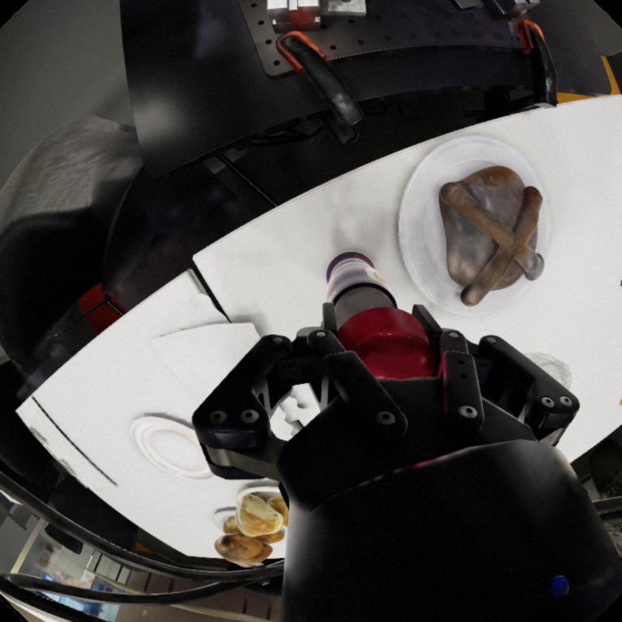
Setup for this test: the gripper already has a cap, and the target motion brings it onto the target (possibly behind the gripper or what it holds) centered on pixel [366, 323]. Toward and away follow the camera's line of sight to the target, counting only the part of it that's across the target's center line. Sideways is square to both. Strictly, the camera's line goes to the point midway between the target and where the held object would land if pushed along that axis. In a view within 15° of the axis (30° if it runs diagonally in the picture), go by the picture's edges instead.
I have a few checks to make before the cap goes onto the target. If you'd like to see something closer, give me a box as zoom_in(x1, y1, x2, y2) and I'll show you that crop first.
zoom_in(280, 260, 470, 450)
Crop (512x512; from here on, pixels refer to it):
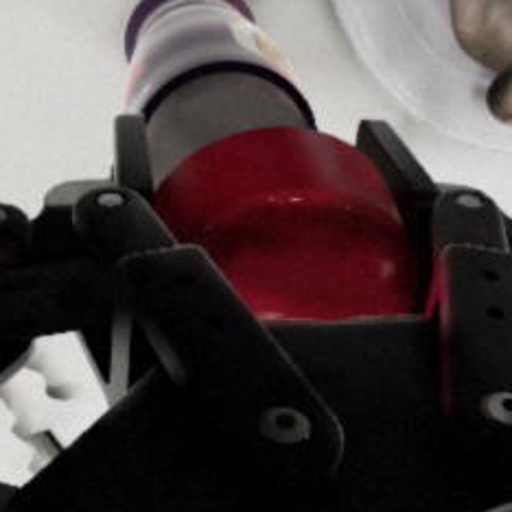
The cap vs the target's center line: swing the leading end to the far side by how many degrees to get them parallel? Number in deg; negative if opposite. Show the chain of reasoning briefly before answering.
If it were straight, the cap would be seen about 33° from end-on
It's seen about 40° from end-on
Its back end leans 40 - 33 = 7° to the far side, so its leading end points to the near side
Answer: +7
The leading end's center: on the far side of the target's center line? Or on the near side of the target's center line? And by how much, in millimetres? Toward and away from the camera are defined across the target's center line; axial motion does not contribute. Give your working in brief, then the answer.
Leading end at (268, 236), target at (231, 171)
Gap along the axis ≈ 34.6 mm
Pushed straight on, it lands at (242, 161)
Its miss has a component of 6.5 px to the near side
Scale that way ≈ 3.76 px/mm
Offset = 6.5 / 3.76 = 1.7 mm
Answer: near side, 1.7 mm
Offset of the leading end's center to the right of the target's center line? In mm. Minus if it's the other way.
+3.3
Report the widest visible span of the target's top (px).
177 px
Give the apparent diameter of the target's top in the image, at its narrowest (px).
155 px
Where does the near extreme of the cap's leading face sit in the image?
(235, 132)
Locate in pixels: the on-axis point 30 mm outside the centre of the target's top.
(251, 236)
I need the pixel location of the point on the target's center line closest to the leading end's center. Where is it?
(254, 248)
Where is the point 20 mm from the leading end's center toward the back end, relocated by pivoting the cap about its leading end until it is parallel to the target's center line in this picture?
(286, 295)
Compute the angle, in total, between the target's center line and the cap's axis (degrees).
7°
